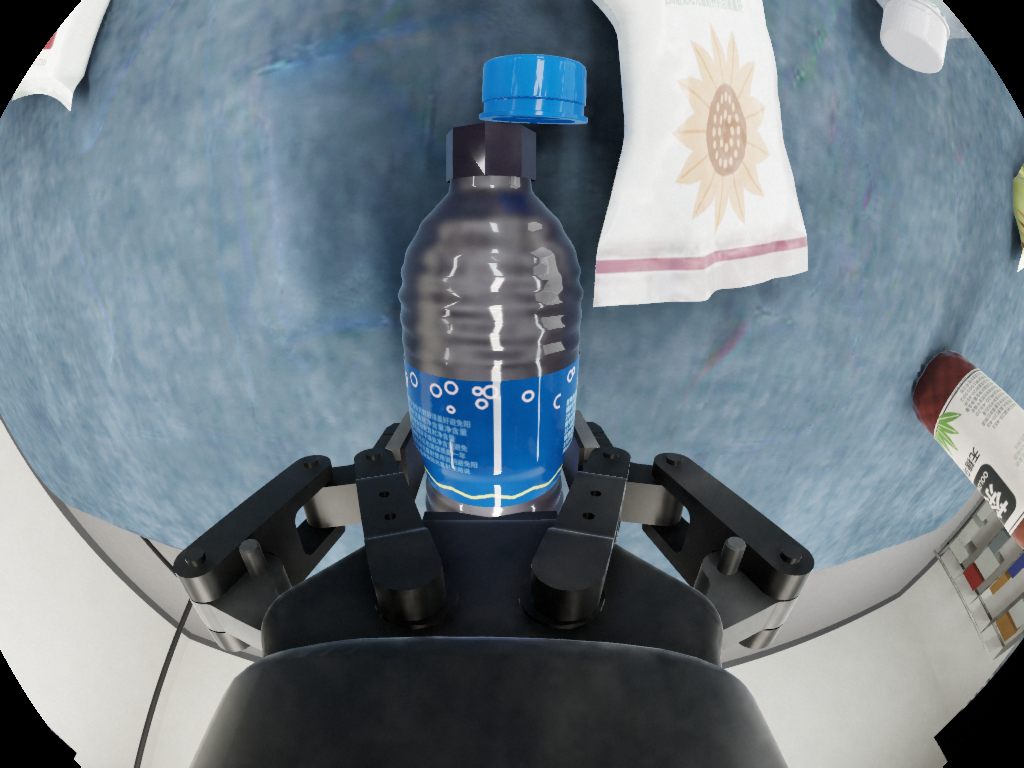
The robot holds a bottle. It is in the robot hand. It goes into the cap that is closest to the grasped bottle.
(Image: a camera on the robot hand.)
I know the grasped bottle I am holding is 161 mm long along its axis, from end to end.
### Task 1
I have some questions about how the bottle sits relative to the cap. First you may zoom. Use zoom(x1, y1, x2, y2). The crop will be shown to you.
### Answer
zoom(320, 50, 700, 430)
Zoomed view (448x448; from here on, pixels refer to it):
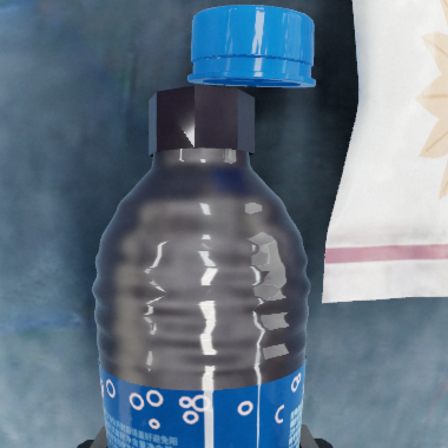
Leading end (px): [201, 98]
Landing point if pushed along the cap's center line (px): [201, 80]
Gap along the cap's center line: 4.7 mm
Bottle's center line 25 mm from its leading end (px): [201, 193]

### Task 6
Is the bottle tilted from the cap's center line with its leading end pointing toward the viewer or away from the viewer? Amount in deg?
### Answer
10.7 deg away

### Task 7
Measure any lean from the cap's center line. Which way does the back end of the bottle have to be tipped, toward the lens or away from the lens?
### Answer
Away from the lens
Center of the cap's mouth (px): [251, 82]
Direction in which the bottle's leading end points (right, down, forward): [0.00, -0.92, -0.39]
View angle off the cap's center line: 85.5 deg

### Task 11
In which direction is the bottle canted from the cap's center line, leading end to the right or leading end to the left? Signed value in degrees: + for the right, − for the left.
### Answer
-0.8

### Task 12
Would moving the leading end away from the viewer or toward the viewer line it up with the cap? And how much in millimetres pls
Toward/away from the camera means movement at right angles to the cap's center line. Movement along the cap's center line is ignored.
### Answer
Unclear from this view: somewhere between 4.0 mm toward and 11.0 mm away. I'd look again from closer, or from another side.
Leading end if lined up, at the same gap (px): [251, 99]
